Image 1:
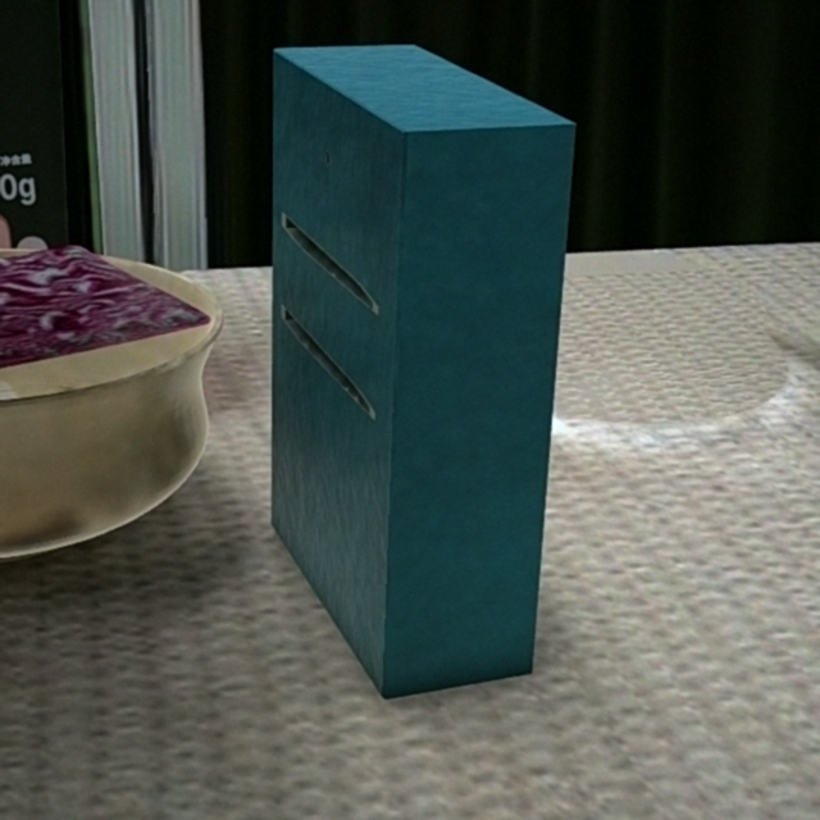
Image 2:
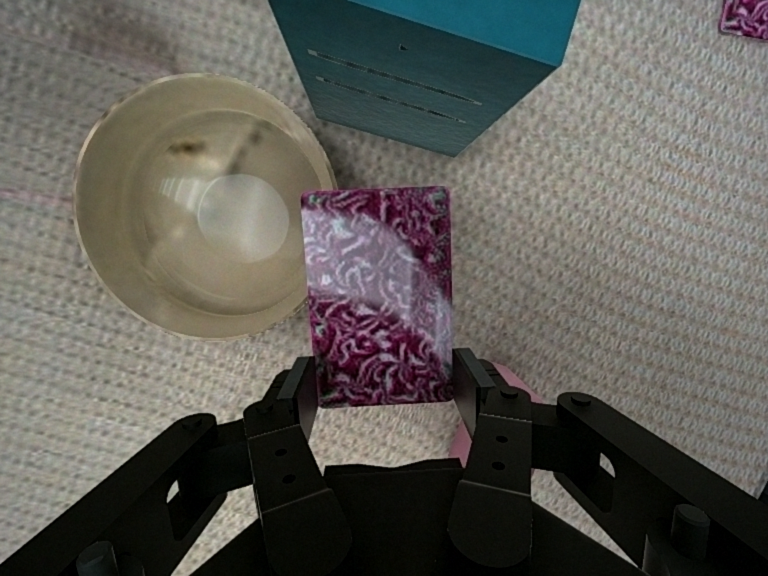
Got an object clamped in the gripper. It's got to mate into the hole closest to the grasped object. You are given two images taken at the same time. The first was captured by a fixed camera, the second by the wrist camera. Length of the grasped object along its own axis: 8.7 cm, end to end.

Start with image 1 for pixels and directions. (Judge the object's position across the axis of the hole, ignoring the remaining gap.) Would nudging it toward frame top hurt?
No

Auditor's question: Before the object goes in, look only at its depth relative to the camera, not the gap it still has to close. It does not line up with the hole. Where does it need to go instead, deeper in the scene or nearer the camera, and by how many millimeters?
Deeper in the scene, 2.2 mm

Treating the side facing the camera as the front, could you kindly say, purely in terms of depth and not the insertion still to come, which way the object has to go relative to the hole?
Toward the back

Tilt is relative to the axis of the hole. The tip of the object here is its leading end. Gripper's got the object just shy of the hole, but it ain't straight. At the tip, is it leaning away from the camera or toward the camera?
Away

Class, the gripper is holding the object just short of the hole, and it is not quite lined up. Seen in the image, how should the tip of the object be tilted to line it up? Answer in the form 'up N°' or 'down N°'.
down 5°

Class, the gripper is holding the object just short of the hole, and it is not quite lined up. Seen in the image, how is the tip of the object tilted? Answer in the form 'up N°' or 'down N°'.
up 5°

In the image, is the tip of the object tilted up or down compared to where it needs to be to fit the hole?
up
